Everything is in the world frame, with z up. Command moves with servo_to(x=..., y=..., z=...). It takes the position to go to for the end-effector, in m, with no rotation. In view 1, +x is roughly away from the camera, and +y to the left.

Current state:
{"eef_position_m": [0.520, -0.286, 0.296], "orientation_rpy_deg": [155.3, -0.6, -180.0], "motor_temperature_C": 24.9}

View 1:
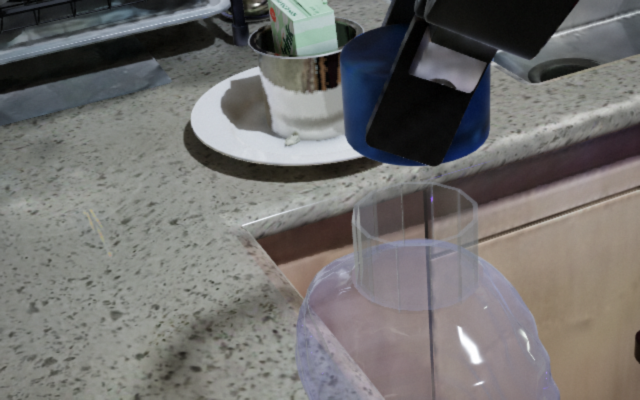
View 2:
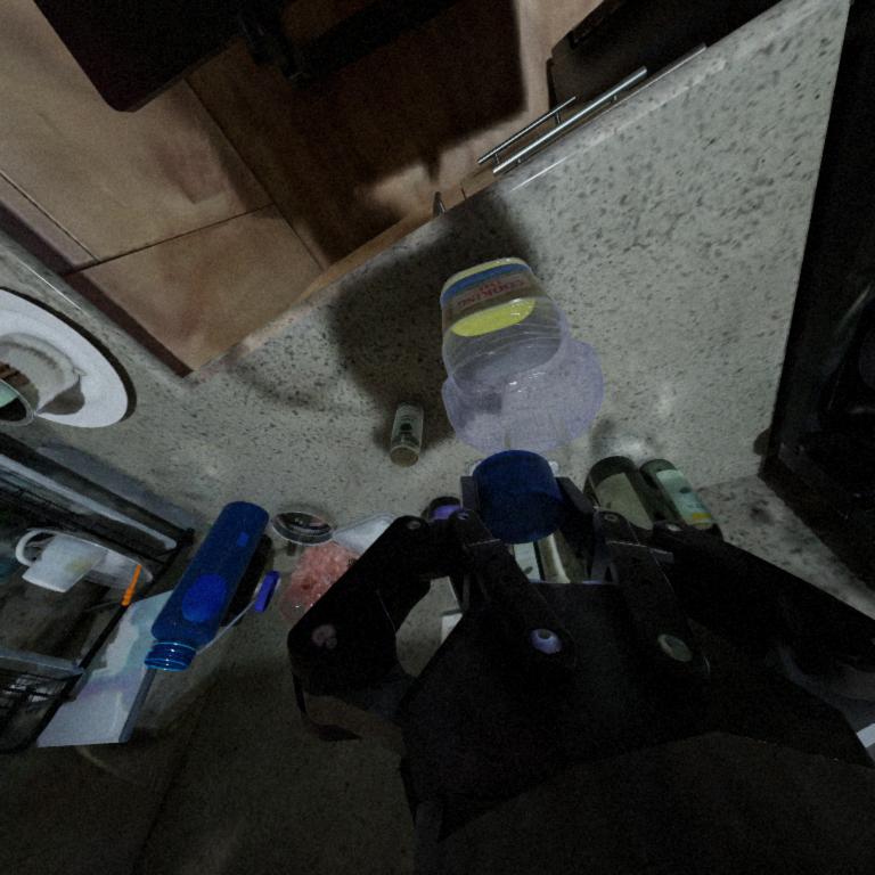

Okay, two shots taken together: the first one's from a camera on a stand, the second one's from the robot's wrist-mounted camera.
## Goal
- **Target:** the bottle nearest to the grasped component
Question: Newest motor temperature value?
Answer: 24.9 C
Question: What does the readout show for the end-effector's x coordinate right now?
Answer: 0.520 m
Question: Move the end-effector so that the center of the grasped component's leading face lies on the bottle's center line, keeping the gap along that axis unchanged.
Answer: servo_to(x=0.500, y=-0.284, z=0.296)
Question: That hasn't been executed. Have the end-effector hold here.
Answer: servo_to(x=0.520, y=-0.286, z=0.296)
